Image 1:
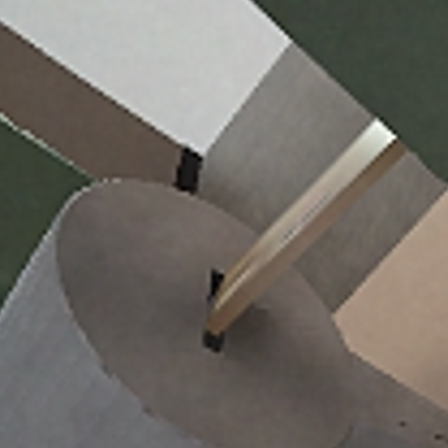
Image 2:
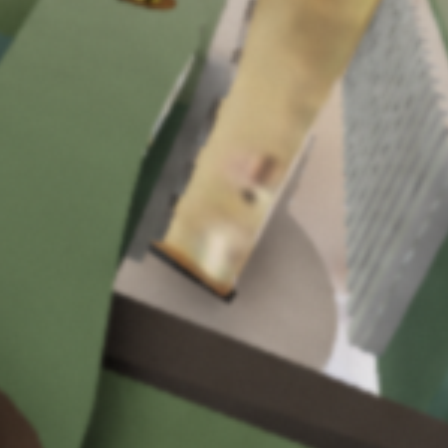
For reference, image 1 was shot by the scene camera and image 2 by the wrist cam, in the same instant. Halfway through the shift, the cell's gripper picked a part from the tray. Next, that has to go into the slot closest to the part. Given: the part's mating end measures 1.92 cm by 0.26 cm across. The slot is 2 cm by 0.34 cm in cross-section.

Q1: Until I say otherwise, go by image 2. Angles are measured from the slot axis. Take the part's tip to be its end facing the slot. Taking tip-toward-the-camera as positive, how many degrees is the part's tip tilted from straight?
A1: 6 degrees
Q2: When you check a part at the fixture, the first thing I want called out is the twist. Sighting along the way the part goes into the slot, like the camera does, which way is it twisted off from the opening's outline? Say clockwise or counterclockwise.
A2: clockwise
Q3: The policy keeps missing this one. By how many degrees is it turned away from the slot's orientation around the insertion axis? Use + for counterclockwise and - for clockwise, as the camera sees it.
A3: -11°
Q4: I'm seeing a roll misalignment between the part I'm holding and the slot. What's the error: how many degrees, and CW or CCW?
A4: 11° CW
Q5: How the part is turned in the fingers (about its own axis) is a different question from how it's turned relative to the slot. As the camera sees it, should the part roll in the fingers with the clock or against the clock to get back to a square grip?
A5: against the clock
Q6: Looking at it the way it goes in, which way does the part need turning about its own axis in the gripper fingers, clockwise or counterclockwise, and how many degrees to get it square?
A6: 26° counterclockwise
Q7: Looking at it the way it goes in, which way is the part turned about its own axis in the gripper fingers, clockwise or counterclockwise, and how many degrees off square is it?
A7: 26° clockwise
